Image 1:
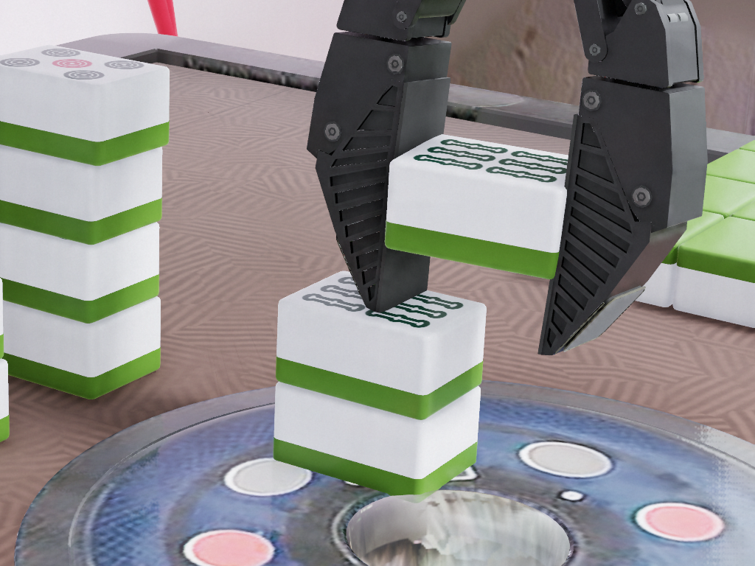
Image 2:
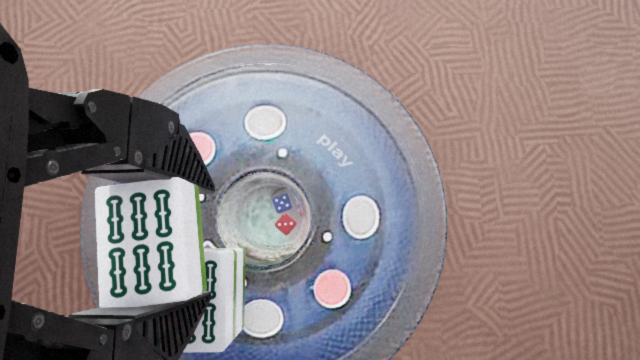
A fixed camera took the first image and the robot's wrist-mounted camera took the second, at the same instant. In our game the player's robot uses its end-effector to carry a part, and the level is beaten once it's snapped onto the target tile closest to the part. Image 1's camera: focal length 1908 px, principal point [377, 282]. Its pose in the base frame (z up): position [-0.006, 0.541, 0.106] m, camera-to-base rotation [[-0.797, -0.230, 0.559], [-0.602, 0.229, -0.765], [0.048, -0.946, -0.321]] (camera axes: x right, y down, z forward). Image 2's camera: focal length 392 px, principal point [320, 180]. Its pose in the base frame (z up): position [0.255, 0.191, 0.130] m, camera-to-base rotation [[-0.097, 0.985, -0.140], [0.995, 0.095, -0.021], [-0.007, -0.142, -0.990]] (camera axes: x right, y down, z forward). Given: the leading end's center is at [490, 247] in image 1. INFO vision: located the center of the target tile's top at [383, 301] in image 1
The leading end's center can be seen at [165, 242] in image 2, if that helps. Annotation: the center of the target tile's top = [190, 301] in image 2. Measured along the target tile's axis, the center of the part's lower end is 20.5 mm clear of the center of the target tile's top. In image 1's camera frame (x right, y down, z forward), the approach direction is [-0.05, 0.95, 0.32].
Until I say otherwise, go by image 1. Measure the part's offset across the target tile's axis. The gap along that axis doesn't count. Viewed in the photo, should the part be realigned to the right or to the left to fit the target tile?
Left
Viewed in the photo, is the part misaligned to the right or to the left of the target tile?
Right
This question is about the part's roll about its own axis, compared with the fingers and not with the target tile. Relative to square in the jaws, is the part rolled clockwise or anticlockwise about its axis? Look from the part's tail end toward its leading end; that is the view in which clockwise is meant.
anticlockwise
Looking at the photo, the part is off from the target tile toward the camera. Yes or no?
Yes
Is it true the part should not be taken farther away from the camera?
No
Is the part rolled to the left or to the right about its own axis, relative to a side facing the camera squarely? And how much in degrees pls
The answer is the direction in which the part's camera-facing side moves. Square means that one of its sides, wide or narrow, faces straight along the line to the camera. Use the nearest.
left, 20°
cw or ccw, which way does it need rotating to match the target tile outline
cw
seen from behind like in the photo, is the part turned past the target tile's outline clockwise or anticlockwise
anticlockwise
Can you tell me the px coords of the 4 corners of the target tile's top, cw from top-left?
[274, 299], [342, 268], [490, 303], [428, 337]
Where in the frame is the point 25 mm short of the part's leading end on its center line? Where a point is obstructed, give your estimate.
[497, 160]
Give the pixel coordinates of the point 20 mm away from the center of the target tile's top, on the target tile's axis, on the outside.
[386, 233]
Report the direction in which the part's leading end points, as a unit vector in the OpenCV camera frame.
[-0.05, 0.94, 0.33]
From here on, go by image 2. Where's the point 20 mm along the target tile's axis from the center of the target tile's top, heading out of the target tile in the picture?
[175, 308]
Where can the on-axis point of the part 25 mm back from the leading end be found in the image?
[140, 242]
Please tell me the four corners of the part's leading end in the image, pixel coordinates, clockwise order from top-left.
[123, 193], [199, 184], [208, 292], [128, 302]
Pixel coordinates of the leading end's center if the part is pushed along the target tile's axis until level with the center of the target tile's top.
[180, 241]
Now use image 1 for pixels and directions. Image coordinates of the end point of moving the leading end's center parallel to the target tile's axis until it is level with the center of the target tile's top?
[485, 317]
